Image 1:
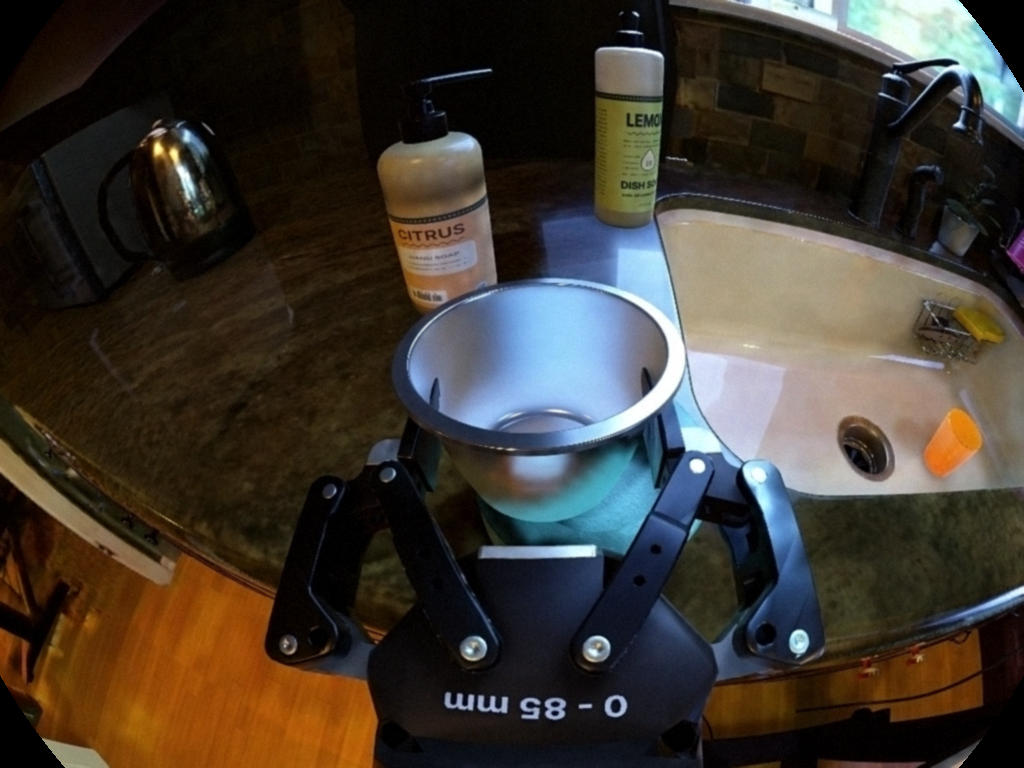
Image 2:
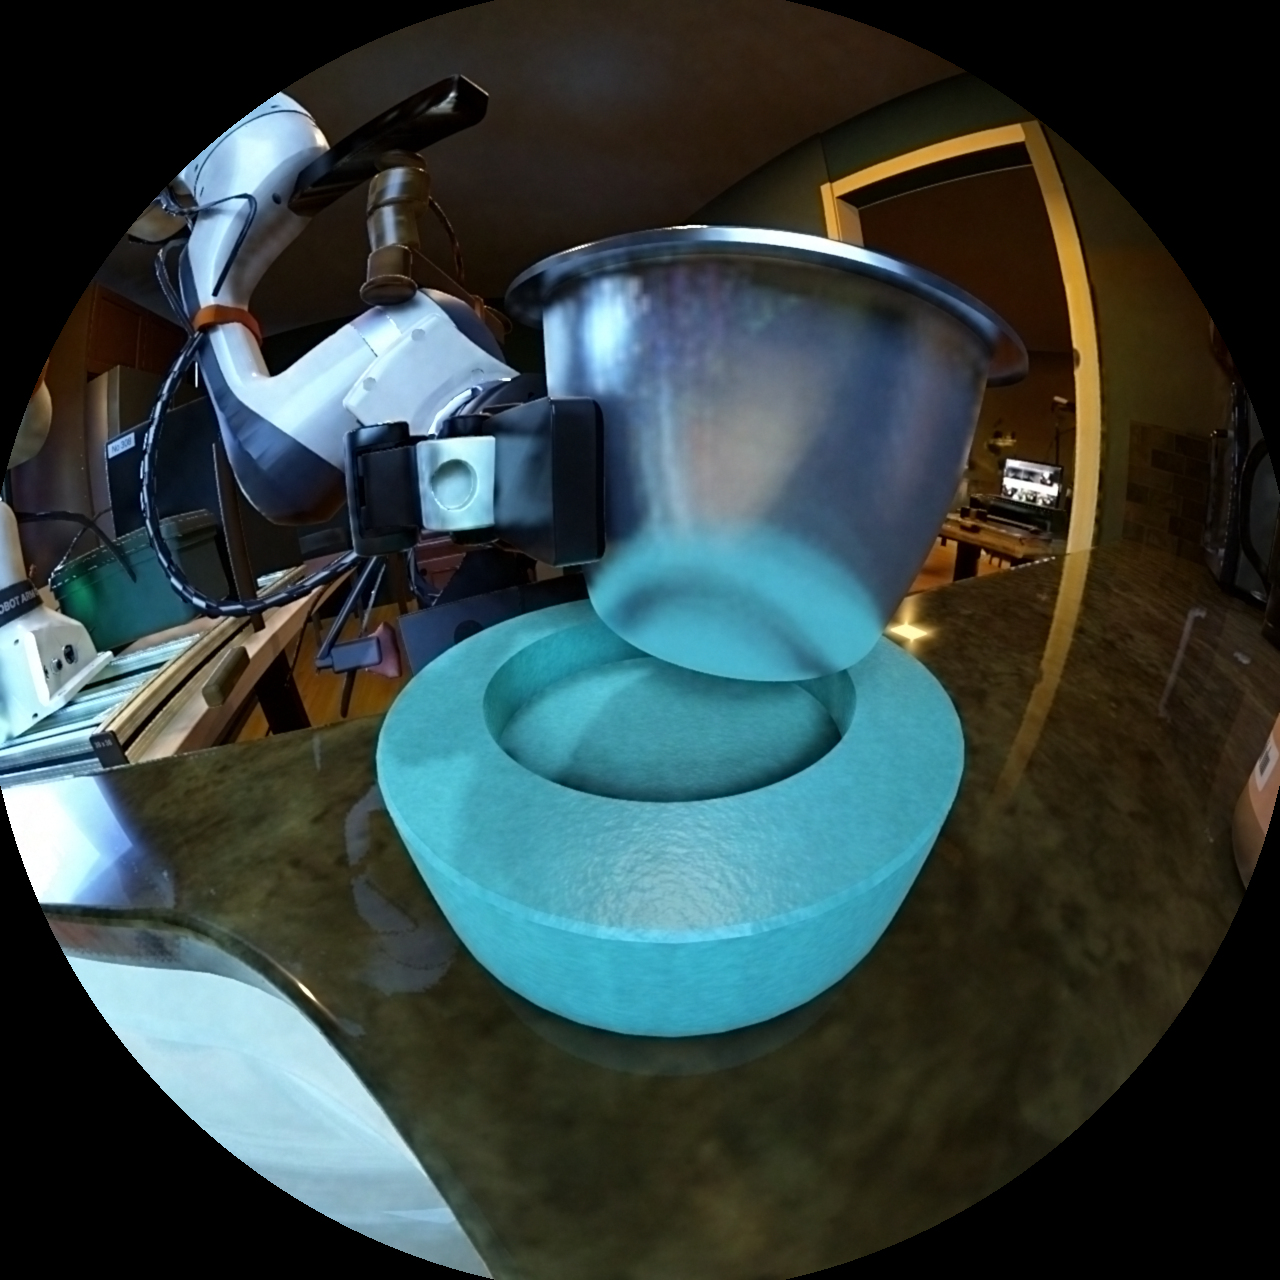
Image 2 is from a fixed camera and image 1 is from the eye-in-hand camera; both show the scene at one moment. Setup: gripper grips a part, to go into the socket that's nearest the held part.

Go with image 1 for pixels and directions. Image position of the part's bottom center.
(544, 461)

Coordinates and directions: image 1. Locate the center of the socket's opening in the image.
(594, 457)

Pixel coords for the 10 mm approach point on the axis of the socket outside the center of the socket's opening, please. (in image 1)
(596, 444)

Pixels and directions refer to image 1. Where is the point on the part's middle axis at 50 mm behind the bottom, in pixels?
(537, 359)

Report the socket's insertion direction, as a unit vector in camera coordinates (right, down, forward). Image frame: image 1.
[0.08, 0.68, 0.73]

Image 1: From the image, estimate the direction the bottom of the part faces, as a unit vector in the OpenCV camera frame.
[0.10, 0.78, 0.62]

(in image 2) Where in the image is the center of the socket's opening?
(668, 673)

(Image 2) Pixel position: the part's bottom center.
(734, 607)

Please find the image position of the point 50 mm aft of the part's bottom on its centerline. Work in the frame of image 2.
(764, 361)

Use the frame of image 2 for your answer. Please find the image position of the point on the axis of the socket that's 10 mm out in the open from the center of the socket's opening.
(667, 621)

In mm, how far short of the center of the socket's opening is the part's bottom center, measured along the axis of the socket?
6.6 mm

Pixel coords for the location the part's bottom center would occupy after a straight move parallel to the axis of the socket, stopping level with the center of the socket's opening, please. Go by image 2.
(733, 636)

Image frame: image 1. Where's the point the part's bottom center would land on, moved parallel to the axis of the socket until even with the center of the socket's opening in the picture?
(544, 469)

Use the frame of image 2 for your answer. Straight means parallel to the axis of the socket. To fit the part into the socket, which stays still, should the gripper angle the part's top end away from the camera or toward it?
Angle the top end 6 degrees away from the camera.

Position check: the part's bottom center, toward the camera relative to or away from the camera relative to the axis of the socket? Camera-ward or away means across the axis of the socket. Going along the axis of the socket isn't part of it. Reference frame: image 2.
away

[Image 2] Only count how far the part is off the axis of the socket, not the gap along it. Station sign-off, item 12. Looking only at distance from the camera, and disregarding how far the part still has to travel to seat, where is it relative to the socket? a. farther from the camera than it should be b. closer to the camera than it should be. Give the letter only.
a

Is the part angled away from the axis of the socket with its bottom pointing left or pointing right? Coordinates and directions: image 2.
left

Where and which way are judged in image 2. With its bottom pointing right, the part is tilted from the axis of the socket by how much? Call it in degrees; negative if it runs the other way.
-7
